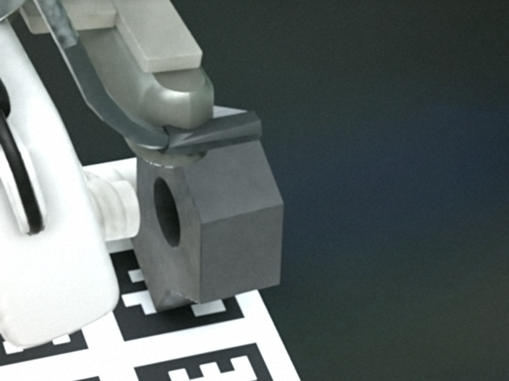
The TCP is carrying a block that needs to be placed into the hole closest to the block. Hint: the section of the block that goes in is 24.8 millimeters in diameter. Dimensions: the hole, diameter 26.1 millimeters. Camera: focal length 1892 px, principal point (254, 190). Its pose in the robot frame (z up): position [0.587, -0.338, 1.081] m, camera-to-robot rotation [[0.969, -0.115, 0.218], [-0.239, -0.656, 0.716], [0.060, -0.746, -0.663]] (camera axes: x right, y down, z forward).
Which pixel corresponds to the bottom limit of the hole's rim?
(175, 248)
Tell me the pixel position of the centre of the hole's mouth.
(166, 212)
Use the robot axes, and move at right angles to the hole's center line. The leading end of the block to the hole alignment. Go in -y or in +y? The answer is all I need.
-y
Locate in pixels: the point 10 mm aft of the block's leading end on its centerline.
(103, 212)
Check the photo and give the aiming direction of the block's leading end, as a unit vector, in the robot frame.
[0.98, 0.17, -0.11]
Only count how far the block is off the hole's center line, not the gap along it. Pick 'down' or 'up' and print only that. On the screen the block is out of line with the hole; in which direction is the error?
up
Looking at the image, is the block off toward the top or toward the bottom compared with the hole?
It's off toward the top of the image.
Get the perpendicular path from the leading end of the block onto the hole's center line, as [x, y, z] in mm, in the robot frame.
[0.5, -3.0, -3.4]
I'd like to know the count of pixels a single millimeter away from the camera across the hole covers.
0.8
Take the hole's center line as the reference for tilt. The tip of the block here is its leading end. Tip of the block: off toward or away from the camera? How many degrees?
Away, 4°
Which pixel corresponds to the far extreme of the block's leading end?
(120, 210)
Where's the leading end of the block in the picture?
(129, 208)
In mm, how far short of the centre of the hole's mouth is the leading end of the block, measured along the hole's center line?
13 mm
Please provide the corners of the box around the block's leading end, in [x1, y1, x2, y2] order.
[119, 180, 140, 236]
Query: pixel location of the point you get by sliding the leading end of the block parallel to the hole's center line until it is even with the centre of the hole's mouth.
(164, 200)
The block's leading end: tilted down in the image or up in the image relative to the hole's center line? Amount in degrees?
down, 4°
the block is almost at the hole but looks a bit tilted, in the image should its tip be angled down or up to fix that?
its tip should be angled up.
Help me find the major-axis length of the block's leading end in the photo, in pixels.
57 px
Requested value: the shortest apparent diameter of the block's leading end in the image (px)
19 px
